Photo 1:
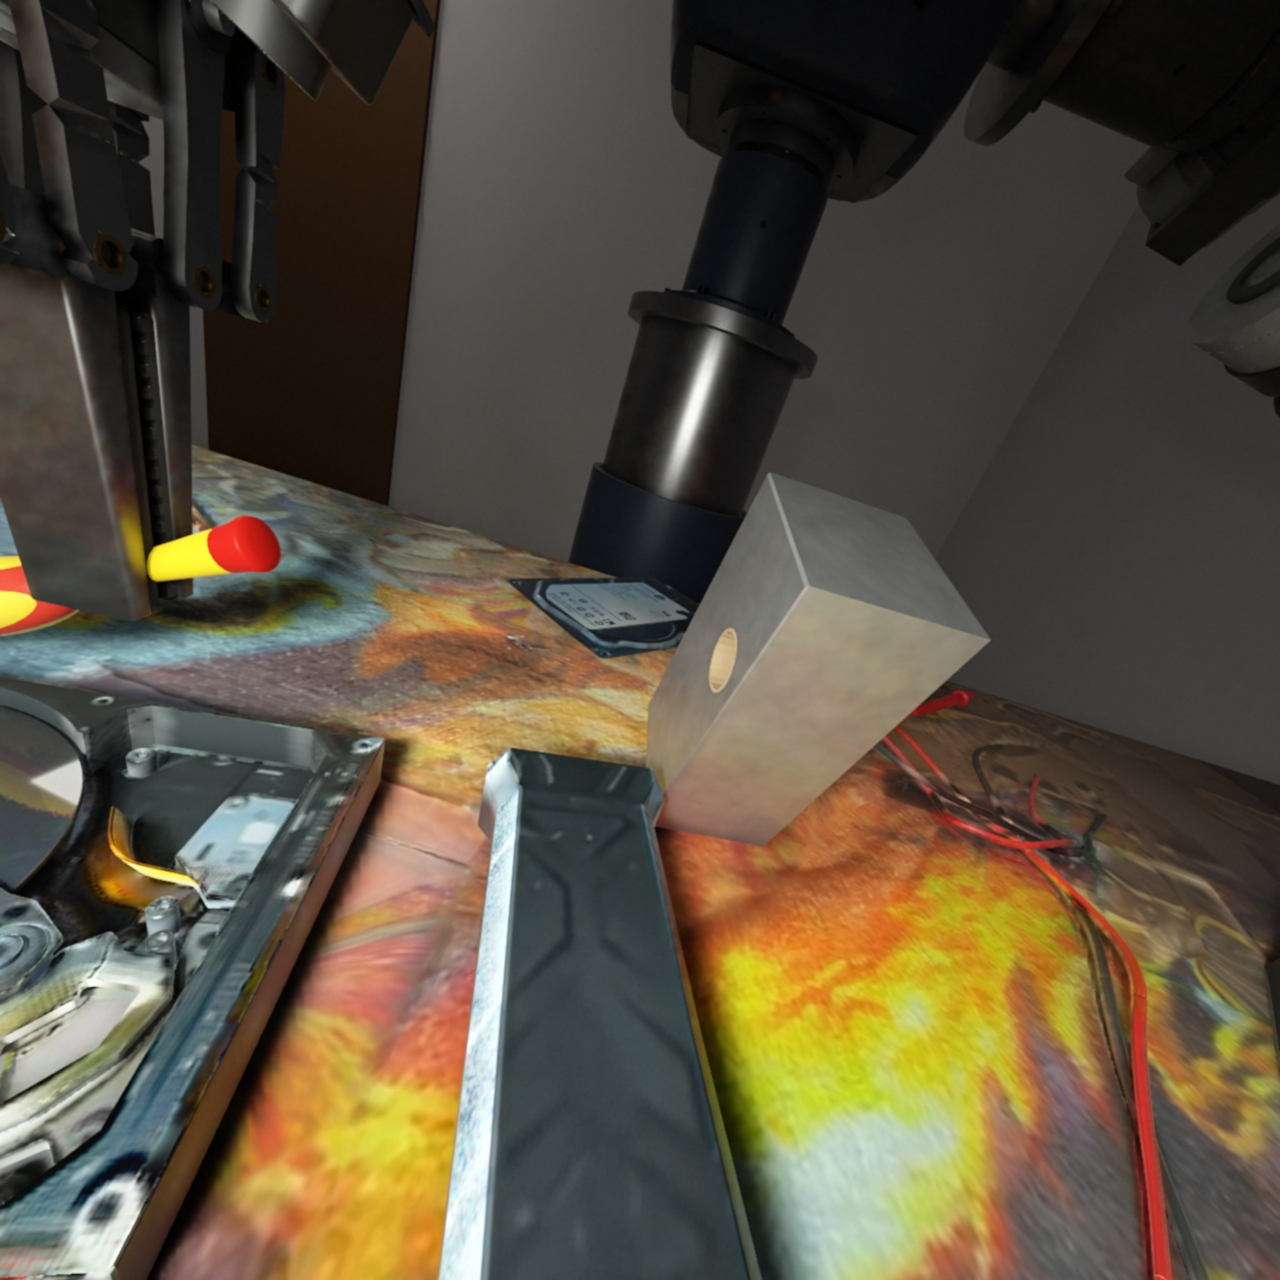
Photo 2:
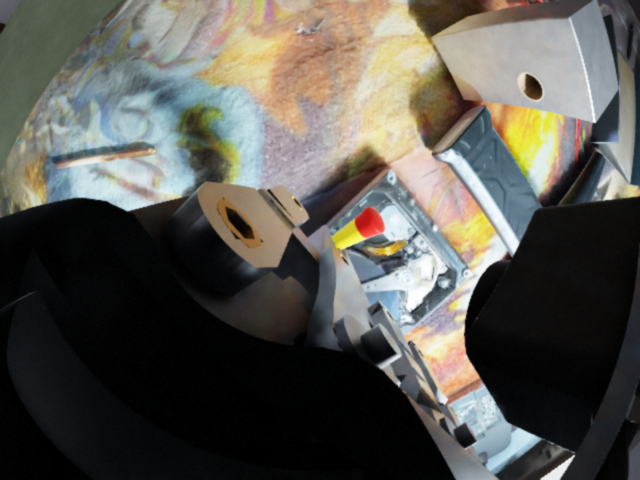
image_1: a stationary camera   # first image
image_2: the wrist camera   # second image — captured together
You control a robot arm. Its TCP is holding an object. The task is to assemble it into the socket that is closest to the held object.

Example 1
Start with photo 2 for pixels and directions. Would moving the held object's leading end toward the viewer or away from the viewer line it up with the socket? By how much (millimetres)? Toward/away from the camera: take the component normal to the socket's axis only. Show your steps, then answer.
Photo 2: leading end at (378, 218), socket at (530, 87)
Photo 1: leading end at (263, 542), socket at (722, 660)
Let g be the gap along the axis, d the offset away from photo 2's camera, and s the offset downward in photo 2
s ≈ 0.4 mm
In photo 2 it looks 80.8 mm out along the axis: 0.69 g + 0.72 d = 80.8
In photo 1 it looks 0.2 mm across the axis (down is positive): 0.99 d + 0.14 s = 0.2
Solving: g = 116.9 mm, d = 0.1 mm
So: Toward, 0.1 mm
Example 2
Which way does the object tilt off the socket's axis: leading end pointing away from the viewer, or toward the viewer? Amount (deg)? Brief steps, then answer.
If it were straight, the object would be seen about 85° from end-on
It's seen about 112° from end-on
Its back end leans 112 - 85 = 27° away from the viewer, so its leading end points toward the viewer
So: Toward, 27 degrees
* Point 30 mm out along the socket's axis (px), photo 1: (618, 633)
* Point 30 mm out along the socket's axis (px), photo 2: (502, 111)
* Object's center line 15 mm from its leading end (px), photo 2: (352, 233)
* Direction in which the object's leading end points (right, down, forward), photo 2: [0.69, -0.44, -0.57]
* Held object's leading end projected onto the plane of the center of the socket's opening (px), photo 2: (530, 87)
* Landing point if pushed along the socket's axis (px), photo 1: (722, 660)
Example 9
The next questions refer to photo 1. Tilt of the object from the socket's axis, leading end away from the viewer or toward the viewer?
Toward
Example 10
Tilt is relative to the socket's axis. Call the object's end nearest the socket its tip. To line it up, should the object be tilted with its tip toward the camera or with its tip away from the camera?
Tilt it 13° with its tip away from the camera.
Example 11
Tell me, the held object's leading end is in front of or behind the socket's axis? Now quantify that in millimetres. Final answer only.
In front, 0.4 mm
